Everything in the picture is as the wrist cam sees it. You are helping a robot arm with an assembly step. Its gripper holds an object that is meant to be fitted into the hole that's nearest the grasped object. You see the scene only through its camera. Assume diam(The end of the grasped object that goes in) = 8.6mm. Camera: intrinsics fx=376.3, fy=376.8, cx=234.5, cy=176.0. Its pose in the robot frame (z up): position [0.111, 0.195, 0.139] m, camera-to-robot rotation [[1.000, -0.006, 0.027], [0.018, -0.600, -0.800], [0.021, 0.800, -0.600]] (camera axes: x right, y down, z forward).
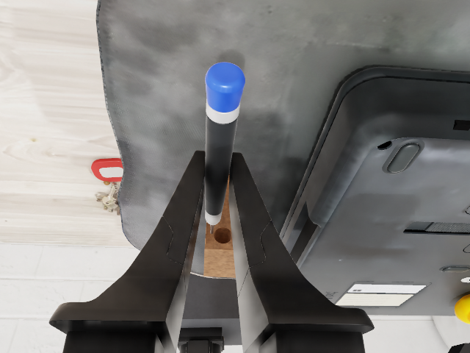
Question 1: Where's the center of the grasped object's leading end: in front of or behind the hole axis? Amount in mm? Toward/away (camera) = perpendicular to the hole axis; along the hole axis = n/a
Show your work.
Leading end at (211, 234), hole at (223, 235)
Gap along the axis ≈ 1.1 mm
Pushed straight in, it lands at (211, 235)
Its miss has a component of 0.7 px toward the viewer
Scale that way ≈ 1.65 px/mm
Offset = 0.7 / 1.65 = 0.4 mm
Answer: In front, 0.4 mm
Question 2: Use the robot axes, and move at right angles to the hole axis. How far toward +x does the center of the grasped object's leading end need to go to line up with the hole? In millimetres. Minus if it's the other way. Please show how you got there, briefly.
Move to the right ≈ 6.2 mm, along [1.00, -0.06, 0.07]
Move away from the viewer ≈ 0.4 mm, along [0.07, 0.00, -1.00]
x: 6.2 × 1.0 + 0.4 × 0.07 = 6.2 mm
Answer: 6.2
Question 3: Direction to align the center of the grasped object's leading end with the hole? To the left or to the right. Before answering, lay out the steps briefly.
Leading end at (211, 234), hole at (223, 235)
Gap along the axis ≈ 1.1 mm
Pushed straight in, it lands at (211, 235)
Its miss has a component of 11.5 px to the left
Scale that way ≈ 1.85 px/mm
Offset = 11.5 / 1.85 = 6.2 mm
Answer: Right
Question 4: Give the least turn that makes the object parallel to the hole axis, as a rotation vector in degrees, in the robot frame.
[-4, 0, 1]
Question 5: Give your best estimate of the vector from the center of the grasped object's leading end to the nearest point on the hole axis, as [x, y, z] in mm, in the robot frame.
[6.2, -0.4, 0.0]
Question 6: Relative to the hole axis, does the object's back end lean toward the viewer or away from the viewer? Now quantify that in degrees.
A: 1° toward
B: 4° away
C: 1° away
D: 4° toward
D
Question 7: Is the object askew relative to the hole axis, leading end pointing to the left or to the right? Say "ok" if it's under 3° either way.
ok
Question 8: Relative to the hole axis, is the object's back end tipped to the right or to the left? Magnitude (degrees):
Right, 1°
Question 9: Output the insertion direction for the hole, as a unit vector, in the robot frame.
[-0.06, -1.00, 0.00]
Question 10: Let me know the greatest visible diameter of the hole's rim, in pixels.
18 px
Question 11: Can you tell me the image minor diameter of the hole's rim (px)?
16 px
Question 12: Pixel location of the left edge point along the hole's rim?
(214, 234)
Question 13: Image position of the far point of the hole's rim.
(223, 227)
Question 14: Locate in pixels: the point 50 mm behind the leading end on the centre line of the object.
(215, 185)
